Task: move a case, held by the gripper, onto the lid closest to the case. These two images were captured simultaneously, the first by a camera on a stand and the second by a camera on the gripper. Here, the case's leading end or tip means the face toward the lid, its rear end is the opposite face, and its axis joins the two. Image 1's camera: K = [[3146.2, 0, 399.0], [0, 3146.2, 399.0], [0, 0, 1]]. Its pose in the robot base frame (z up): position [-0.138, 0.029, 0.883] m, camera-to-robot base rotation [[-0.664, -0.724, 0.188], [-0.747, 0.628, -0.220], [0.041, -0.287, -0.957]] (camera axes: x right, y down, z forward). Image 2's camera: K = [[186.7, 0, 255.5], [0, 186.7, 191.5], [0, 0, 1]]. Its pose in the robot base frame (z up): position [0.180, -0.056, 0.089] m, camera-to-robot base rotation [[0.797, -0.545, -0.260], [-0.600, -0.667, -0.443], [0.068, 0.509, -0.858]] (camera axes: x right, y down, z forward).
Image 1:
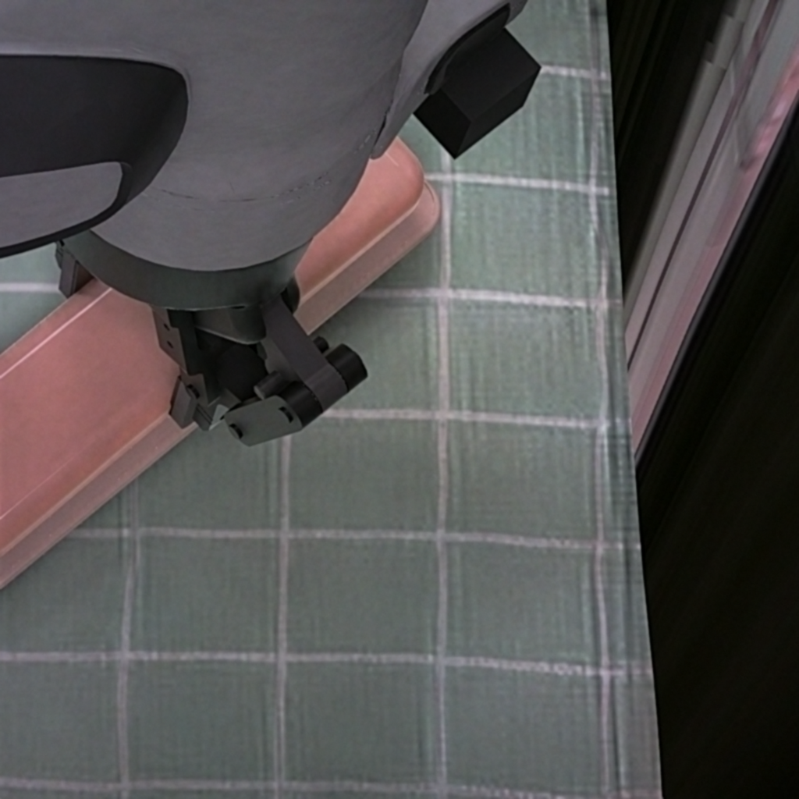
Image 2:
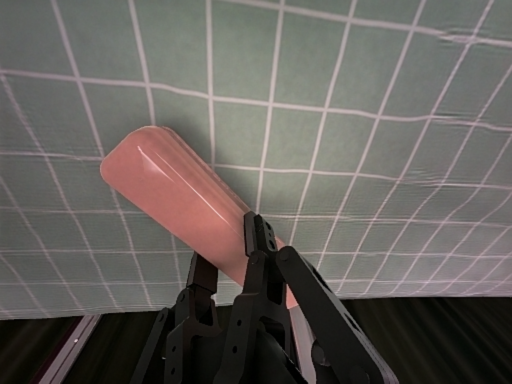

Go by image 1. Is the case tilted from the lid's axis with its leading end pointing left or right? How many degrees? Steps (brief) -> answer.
Leading end at [148, 339]
20 mm back along its center line: [146, 323]
If it were straight, that would be at [146, 319]
The difference has a component of 0.7 px left
At about 3.38 px/mm, that's 0.7 / 3.38 = 0.2 mm
Its rear end leans asin(0.2 / 20) = 1° that way, so its leading end points right
Answer: right, 1 degree

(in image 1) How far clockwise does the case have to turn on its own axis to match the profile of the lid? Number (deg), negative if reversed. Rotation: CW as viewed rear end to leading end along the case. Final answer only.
0

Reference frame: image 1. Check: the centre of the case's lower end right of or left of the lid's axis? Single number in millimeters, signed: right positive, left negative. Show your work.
Leading end at [148, 339], lid at [167, 355]
Gap along the axis ≈ 13.1 mm
Pushed straight on, it lands at [150, 352]
Its miss has a component of 17.3 px left
Scale that way ≈ 3.26 px/mm
Offset = 17.3 / 3.26 = 5.3 mm
Answer: -5.3

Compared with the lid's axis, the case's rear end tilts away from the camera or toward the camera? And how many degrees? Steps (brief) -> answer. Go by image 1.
If it were straight, the case would be seen about 18° from end-on
It's seen about 14° from end-on
Its rear end leans 18 - 14 = 4° toward the camera, so its leading end points away from the camera
Answer: toward, 4 degrees

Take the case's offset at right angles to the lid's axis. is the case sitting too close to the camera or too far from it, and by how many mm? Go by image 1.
too far from the camera, 1.4 mm

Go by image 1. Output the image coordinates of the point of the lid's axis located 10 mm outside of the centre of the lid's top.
[166, 345]

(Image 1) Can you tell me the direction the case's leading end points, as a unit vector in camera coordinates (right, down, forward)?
[-0.04, 0.22, 0.97]

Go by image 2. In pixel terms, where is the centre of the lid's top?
[231, 227]

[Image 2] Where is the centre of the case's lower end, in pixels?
[231, 233]

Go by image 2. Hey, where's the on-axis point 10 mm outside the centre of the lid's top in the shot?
[230, 235]

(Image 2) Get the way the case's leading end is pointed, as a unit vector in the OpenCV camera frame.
[0.00, -0.50, 0.86]

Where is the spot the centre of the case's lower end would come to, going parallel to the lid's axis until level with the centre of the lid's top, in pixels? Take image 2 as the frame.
[231, 222]
